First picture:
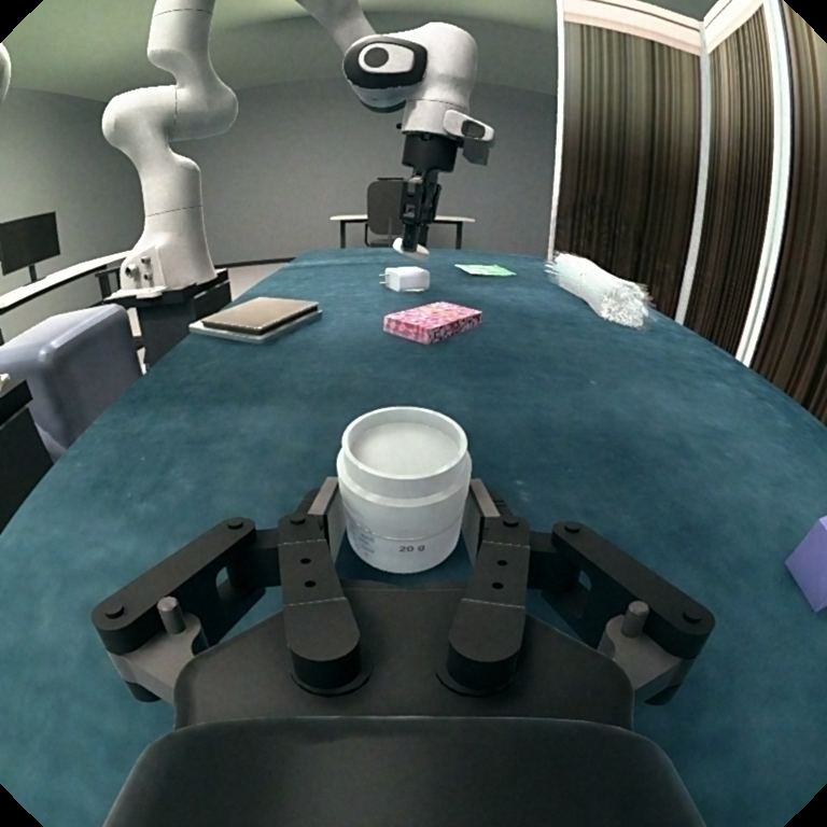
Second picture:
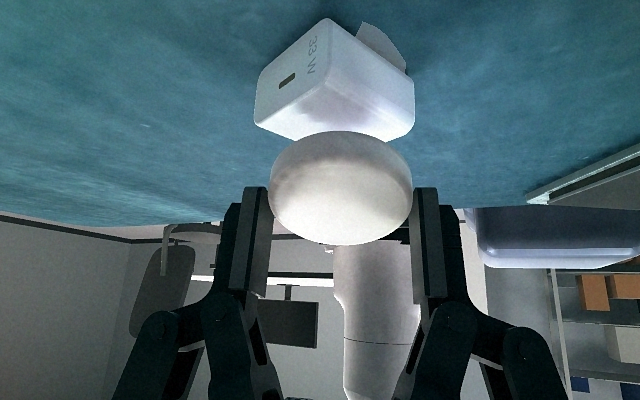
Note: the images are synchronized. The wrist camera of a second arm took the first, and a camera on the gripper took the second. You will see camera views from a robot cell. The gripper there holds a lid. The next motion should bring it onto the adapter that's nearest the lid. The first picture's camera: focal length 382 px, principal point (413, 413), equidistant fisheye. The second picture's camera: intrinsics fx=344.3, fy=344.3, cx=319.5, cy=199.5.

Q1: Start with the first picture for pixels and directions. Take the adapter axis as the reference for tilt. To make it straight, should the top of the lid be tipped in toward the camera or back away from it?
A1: It should be tipped 7 degrees back away from the camera.
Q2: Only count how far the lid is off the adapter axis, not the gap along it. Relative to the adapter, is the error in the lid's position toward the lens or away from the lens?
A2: Toward the lens
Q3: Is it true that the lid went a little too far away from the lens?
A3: No
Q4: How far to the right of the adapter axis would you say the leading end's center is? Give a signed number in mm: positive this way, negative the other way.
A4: 3.6
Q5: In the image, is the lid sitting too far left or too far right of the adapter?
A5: Right
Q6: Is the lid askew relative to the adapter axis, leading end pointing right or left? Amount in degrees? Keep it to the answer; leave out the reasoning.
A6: 23 deg left
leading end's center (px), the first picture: (410, 253)
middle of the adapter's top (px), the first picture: (407, 269)
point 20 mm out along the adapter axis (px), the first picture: (407, 256)
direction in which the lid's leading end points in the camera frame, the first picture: [-0.41, 0.72, 0.57]
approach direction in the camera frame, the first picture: [-0.03, 0.86, 0.52]
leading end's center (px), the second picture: (340, 185)
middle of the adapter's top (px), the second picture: (332, 130)
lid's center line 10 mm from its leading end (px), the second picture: (339, 204)
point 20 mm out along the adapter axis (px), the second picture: (330, 174)
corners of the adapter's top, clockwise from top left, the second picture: (254, 127), (321, 84), (410, 134), (339, 160)
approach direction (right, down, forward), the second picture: [0.05, -0.96, 0.27]
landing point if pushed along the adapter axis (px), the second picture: (342, 125)
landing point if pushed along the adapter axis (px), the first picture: (409, 270)
